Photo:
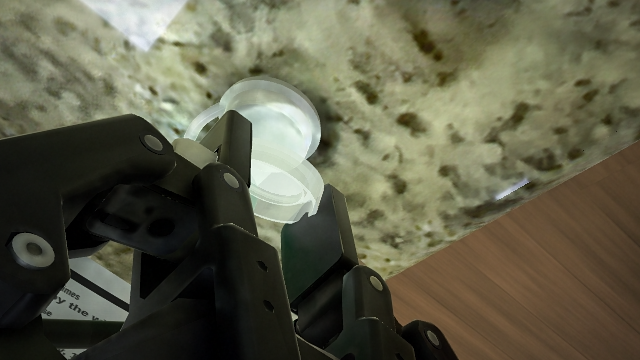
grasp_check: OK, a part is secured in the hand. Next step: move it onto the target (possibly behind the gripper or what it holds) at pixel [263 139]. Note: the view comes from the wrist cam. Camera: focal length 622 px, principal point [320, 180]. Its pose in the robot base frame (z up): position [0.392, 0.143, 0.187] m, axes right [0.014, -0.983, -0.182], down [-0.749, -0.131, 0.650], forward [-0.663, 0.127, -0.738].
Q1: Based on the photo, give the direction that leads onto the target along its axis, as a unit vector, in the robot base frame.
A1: [0.00, 0.00, -1.00]

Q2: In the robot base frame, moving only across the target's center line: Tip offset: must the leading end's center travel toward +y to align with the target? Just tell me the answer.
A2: Yes

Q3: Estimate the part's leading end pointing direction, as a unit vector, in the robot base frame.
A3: [0.28, -0.16, -0.95]

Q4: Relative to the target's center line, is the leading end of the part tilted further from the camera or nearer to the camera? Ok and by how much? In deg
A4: 18° nearer

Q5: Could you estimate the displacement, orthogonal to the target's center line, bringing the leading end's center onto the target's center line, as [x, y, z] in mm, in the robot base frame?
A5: [3.2, 5.1, 0.0]

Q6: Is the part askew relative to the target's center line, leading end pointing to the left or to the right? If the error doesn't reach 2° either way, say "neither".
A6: Right

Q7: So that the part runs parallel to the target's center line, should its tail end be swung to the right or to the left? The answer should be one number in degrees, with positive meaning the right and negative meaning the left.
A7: 4
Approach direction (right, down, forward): [0.18, -0.65, 0.74]
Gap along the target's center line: 9.8 mm
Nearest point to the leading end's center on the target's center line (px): [254, 160]
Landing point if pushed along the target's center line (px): [280, 150]
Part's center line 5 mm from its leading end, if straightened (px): [268, 183]
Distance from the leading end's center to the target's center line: 6.0 mm
